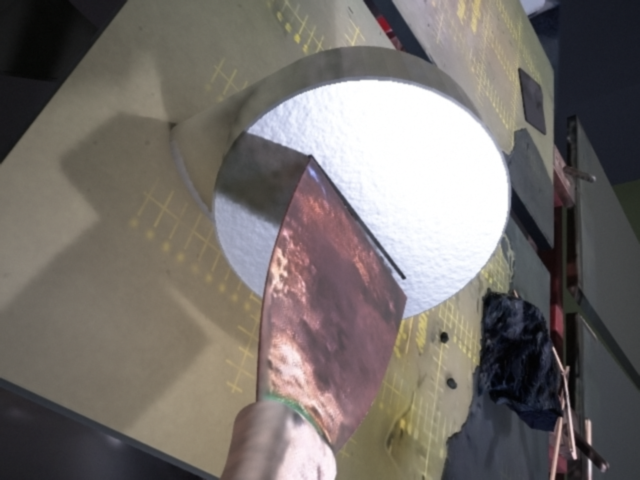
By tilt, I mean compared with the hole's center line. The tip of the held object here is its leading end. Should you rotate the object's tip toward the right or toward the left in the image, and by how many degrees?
Toward the left, 15°

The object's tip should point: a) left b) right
a

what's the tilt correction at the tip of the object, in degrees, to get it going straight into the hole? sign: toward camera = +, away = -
+4°

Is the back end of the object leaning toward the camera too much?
Yes
